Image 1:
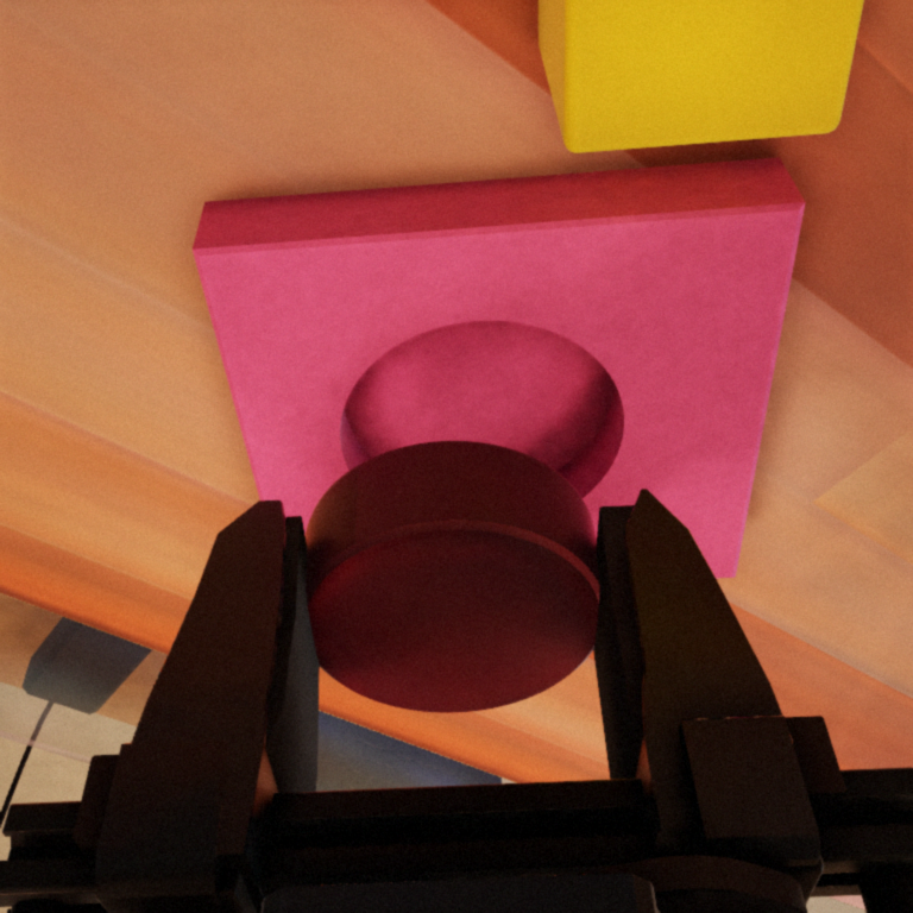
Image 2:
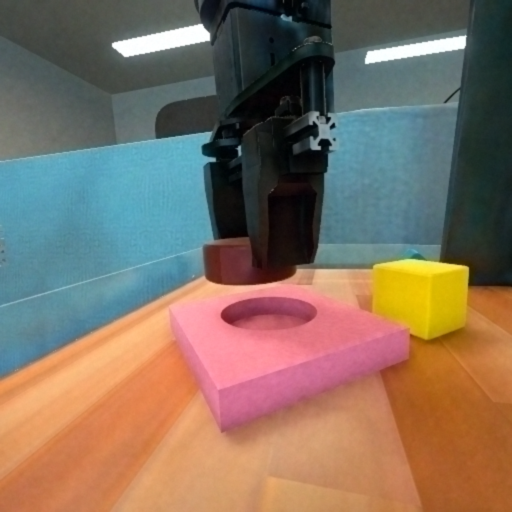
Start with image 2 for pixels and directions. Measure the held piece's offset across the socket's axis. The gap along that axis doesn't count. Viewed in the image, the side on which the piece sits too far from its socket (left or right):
Left
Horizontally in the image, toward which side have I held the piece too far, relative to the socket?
The left.
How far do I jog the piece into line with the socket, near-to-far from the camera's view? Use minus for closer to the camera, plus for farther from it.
-3.1 mm
